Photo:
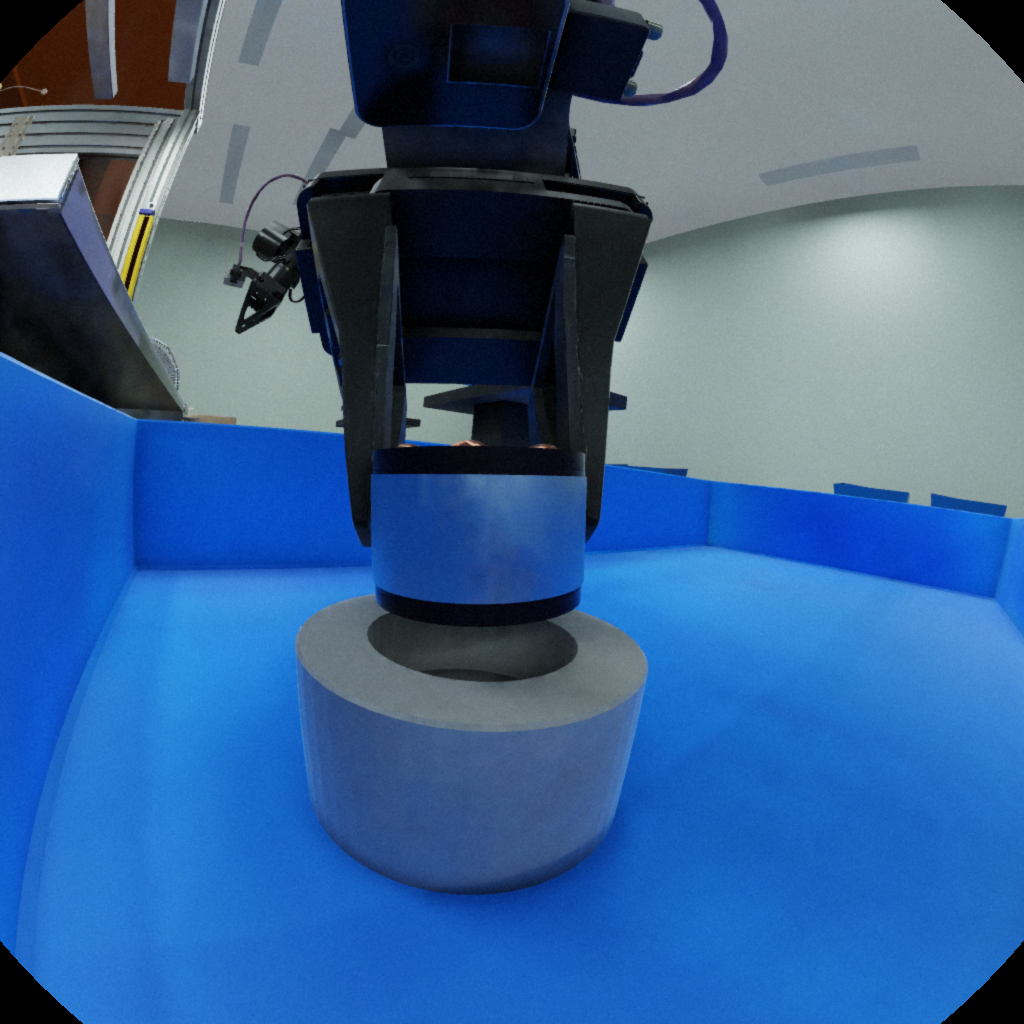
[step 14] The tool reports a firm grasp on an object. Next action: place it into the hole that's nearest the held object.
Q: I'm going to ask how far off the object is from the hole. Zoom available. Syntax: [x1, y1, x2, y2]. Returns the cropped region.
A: [230, 360, 660, 790]
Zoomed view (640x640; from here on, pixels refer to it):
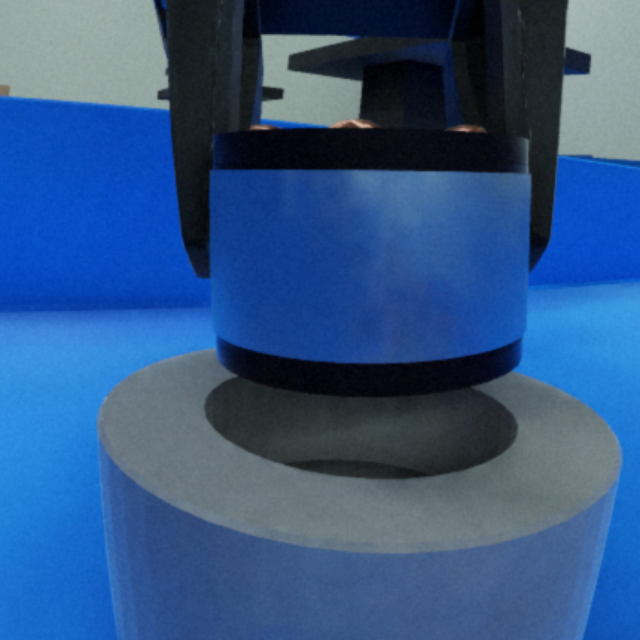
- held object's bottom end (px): (369, 349)
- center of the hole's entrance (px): (361, 409)
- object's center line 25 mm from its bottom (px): (371, 129)
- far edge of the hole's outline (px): (365, 365)
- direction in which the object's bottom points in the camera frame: [-0.01, 1.00, 0.07]
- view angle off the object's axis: 75°
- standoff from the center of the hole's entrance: 7 mm
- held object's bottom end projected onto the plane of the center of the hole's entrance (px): (364, 409)
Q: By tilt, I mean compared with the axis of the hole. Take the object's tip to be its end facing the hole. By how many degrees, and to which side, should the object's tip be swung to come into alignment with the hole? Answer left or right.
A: 4 degrees, left
